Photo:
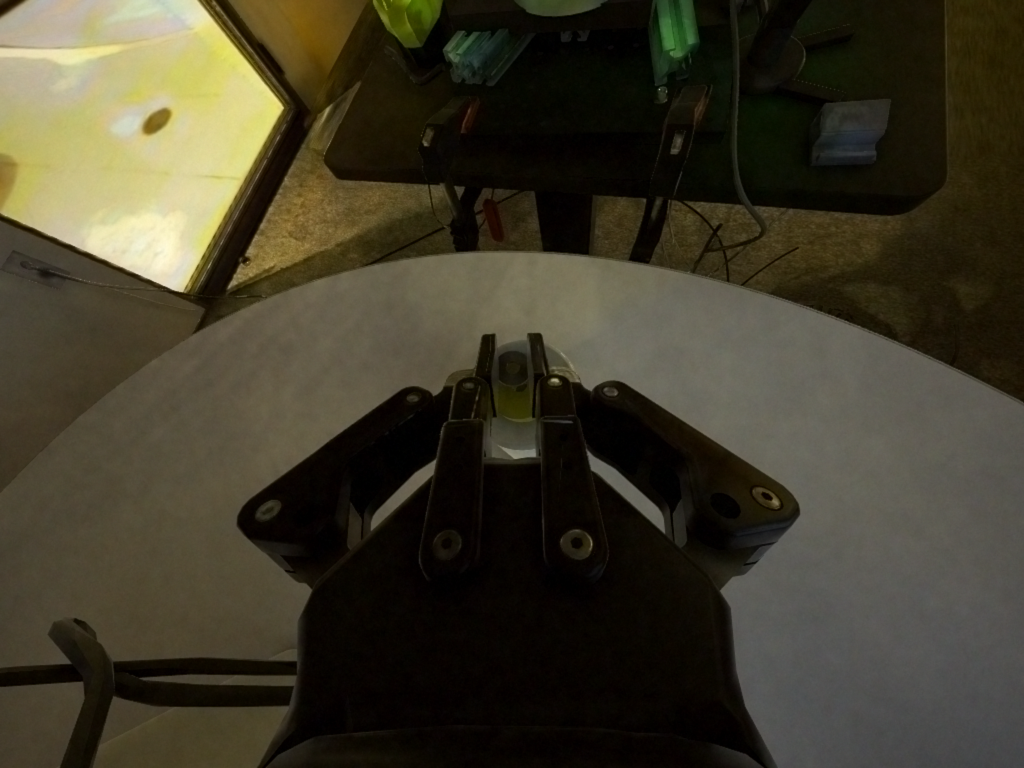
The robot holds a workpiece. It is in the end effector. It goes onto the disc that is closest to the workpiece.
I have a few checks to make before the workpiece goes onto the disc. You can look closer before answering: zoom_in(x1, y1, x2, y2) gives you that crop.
zoom_in(420, 300, 570, 450)
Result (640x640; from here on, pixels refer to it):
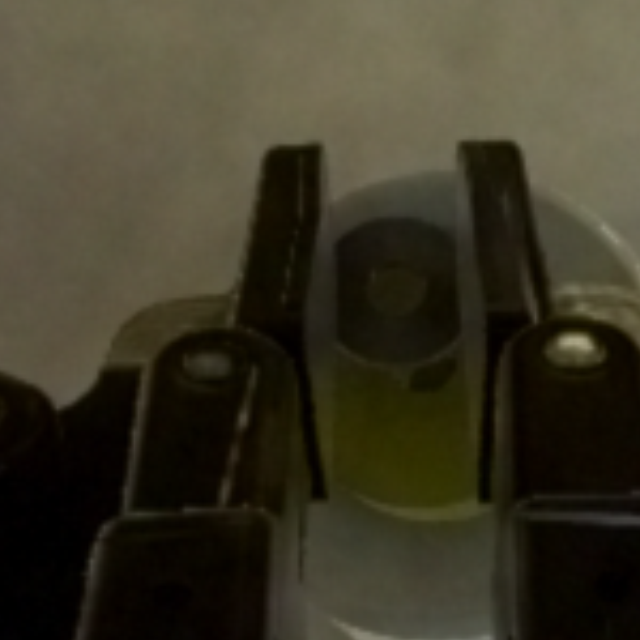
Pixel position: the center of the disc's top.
(423, 361)
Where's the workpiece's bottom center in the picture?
(396, 295)
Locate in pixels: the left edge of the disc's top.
(280, 369)
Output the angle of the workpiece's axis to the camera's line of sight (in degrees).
23 degrees
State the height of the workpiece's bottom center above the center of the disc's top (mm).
7.2 mm
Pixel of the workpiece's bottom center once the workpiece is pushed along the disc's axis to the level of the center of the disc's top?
(407, 313)
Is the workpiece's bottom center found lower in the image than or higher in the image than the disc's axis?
higher
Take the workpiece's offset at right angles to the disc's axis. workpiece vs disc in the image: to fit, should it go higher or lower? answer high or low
low
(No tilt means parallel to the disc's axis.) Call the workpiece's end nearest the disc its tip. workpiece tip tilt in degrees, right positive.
-10
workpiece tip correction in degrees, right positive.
10
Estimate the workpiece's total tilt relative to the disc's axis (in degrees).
11 degrees
